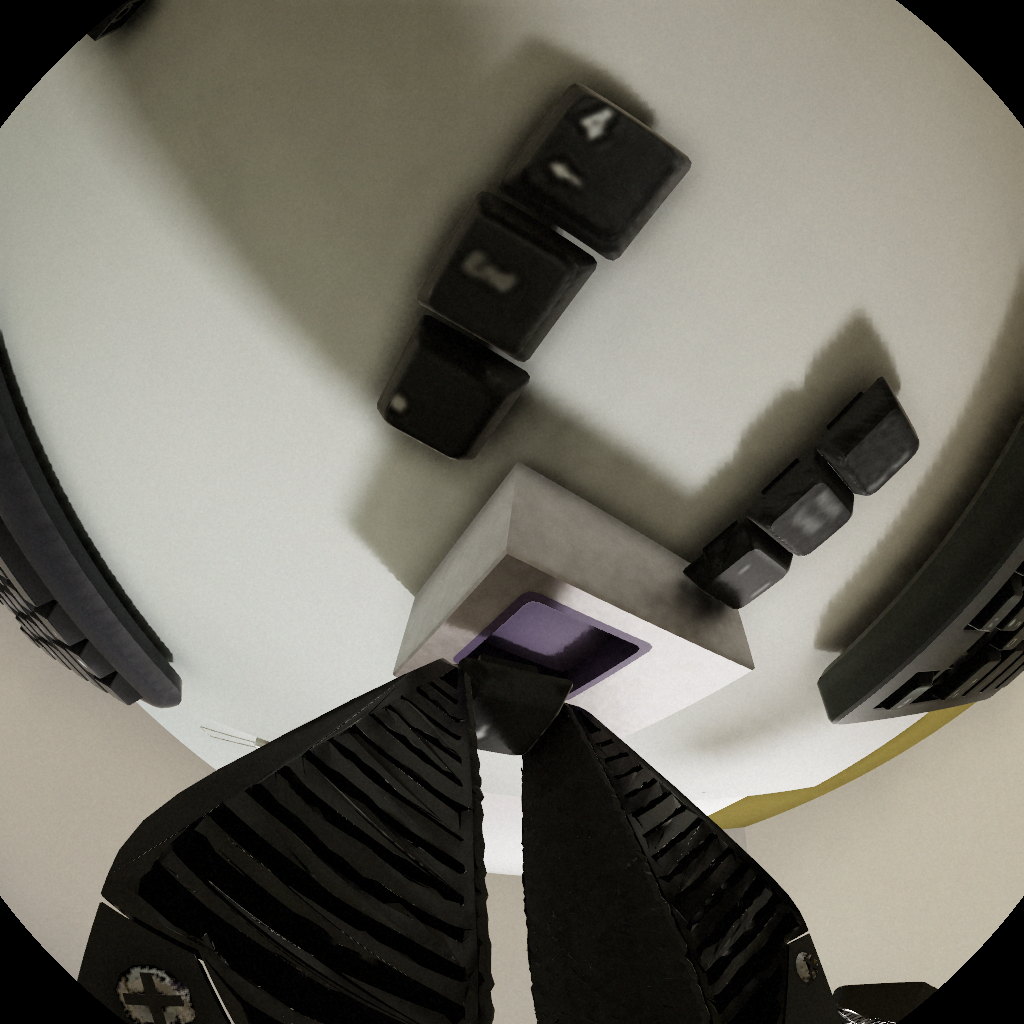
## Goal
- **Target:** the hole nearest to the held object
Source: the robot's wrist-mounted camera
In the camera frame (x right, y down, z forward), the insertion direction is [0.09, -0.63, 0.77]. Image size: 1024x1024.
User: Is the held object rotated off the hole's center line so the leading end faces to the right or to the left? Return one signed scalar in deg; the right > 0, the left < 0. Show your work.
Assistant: Leading end at (499, 679)
10 mm back along its center line: (500, 728)
If it were straight, that would be at (492, 733)
The difference has a component of 8.0 px to the right
At about 6.56 px/mm, that's 8.0 / 6.56 = 1.2 mm
Its back end leans asin(1.2 / 10) = 7° that way, so its leading end points to the left
Answer: -7
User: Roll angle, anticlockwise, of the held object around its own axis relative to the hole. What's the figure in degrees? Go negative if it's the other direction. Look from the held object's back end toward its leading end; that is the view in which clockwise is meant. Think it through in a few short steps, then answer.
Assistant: Across its leading end, its midline runs from (470, 673) to (526, 685)
Matched to the hole, that would run from (472, 669) to (524, 688)
So it's rolled about 11° anticlockwise
Answer: 11
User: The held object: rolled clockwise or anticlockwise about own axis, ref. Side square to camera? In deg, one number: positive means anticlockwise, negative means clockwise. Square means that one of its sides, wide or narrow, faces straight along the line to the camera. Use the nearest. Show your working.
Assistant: Across its leading end, its midline runs from (470, 673) to (526, 685)
Square to the camera, that would run from (469, 680) to (529, 678)
So it's rolled about 21° clockwise
Answer: -21
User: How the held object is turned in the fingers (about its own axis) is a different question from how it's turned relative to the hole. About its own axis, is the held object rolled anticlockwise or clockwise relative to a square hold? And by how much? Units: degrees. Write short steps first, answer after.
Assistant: Across its leading end, its midline runs from (470, 673) to (526, 685)
Square in the fingers, that would run from (472, 669) to (524, 688)
So it's rolled about 10° anticlockwise
Answer: Anticlockwise, 10°
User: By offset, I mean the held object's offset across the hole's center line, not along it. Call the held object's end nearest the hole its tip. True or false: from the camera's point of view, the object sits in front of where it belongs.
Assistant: True
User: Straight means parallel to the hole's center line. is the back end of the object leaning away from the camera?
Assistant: no
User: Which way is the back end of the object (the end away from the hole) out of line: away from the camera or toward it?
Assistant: Toward it
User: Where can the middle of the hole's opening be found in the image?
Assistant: (549, 656)
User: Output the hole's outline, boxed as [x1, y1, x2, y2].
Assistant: [461, 598, 643, 697]
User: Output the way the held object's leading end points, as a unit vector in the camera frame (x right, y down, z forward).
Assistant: [-0.04, -0.46, 0.89]
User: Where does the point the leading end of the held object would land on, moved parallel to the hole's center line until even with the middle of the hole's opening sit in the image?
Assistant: (503, 646)
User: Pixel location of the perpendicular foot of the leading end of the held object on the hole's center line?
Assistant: (548, 689)
